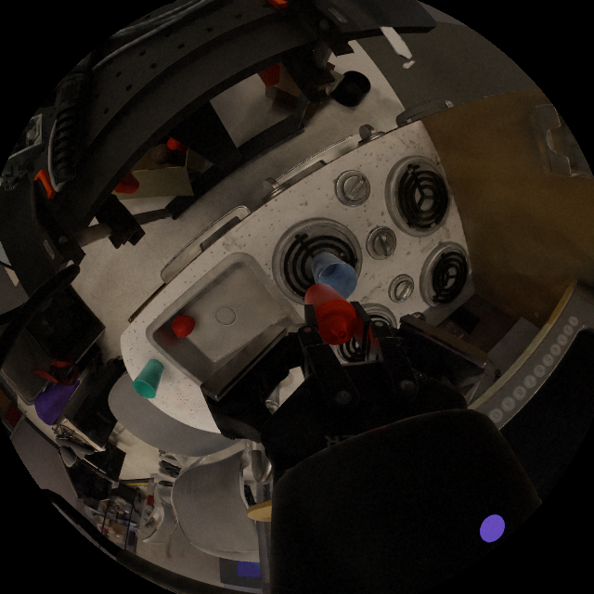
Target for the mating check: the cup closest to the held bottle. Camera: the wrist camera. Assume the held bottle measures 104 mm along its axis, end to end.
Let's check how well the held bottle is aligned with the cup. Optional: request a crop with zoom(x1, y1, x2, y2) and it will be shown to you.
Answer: zoom(220, 240, 400, 420)
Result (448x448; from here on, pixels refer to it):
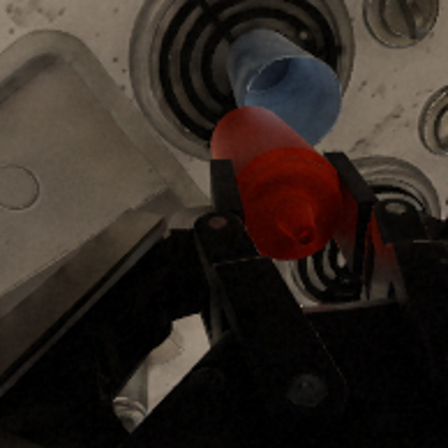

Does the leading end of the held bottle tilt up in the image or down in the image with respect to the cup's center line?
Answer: Down

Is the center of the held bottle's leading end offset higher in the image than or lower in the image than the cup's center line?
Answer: Lower

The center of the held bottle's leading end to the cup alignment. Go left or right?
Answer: Right

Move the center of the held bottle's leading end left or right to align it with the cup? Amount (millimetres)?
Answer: 23 mm right

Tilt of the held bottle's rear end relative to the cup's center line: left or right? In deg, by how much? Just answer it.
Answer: 6° left

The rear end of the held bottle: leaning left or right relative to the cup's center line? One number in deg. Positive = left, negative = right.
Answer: +6

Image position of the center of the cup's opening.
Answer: (293, 106)

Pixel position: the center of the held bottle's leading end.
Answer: (249, 143)

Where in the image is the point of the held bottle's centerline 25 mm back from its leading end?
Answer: (258, 157)

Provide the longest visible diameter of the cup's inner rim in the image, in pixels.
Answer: 101

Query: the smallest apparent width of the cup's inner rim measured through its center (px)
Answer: 90

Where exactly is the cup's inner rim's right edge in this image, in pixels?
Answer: (340, 104)

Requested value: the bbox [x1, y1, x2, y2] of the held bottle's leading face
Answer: [210, 105, 287, 181]

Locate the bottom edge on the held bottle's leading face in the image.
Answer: (249, 181)

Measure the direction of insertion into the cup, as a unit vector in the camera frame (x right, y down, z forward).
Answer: [-0.14, -0.42, 0.90]

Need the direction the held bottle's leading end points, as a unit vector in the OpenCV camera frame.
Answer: [-0.03, -0.21, 0.98]

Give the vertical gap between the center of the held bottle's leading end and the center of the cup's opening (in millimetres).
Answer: 14

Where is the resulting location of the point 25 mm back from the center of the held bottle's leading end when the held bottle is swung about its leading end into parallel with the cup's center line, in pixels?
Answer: (264, 171)

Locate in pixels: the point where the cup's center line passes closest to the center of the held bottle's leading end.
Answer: (303, 118)

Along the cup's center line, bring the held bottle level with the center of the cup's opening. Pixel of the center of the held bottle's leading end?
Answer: (242, 130)
